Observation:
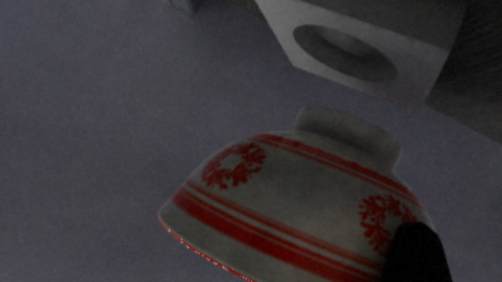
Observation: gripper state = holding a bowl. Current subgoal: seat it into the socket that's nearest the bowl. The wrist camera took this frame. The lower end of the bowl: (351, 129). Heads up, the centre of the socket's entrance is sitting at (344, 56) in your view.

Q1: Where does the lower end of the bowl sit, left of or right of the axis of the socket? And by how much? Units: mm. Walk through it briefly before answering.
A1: Leading end at (351, 129), socket at (344, 56)
Gap along the axis ≈ 30.9 mm
Pushed straight in, it lands at (376, 68)
Its miss has a component of 34.2 px right
Scale that way ≈ 2.12 px/mm
Offset = 34.2 / 2.12 = 16.1 mm
Final answer: right, 16.1 mm

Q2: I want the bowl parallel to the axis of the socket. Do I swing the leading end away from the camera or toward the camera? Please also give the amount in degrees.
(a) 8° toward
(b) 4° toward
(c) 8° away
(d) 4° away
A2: b

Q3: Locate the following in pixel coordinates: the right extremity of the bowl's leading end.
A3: (401, 149)

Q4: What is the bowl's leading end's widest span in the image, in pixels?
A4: 109 px

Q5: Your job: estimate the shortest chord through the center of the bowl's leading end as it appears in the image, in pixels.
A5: 25 px

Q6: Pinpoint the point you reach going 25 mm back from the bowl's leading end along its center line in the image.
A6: (330, 181)

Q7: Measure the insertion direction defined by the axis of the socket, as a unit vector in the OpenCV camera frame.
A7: [0.39, -0.90, 0.21]

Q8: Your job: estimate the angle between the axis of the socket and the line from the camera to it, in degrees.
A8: 71°

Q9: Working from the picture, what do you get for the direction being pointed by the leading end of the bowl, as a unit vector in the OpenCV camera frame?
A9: [0.37, -0.89, 0.28]

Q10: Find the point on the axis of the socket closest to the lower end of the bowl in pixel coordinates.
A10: (318, 115)

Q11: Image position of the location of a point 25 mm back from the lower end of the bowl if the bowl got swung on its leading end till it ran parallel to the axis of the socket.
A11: (329, 181)
